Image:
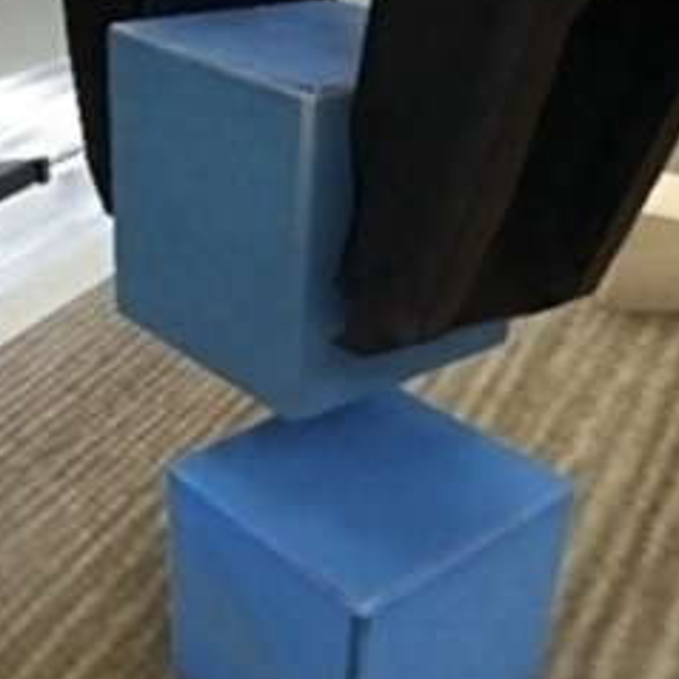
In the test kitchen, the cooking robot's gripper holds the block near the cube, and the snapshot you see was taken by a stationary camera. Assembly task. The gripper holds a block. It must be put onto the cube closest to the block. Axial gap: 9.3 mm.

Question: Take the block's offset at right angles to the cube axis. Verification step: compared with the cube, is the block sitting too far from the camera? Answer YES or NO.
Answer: YES
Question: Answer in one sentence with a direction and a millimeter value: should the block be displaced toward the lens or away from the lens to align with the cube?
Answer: It should be displaced 12.2 mm toward the lens.
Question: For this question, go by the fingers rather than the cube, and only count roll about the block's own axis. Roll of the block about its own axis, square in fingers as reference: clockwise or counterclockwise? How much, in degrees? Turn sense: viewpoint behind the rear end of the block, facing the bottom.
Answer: 0°
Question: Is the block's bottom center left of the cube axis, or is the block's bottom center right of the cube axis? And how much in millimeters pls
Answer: 6.7 mm left
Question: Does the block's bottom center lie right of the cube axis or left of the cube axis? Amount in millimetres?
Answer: 6.7 mm left
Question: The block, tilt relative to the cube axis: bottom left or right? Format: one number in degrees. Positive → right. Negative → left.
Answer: -1
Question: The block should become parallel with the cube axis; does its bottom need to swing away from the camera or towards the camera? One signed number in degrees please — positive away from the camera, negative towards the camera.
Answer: 1
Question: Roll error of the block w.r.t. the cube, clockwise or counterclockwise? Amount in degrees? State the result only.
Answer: 0°
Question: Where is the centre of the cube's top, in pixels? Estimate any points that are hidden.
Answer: (367, 471)
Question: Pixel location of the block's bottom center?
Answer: (308, 328)
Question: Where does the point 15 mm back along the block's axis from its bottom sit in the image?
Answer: (318, 190)
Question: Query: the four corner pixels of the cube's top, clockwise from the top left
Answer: (153, 461), (370, 368), (585, 482), (362, 615)
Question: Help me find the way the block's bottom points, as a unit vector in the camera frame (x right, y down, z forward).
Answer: [-0.04, 0.86, 0.50]
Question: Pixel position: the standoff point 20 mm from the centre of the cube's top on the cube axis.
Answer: (381, 286)
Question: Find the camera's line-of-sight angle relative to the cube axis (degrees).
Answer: 56
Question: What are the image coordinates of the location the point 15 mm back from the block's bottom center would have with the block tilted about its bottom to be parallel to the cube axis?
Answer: (314, 190)
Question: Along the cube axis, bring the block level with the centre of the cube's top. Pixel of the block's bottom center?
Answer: (305, 404)
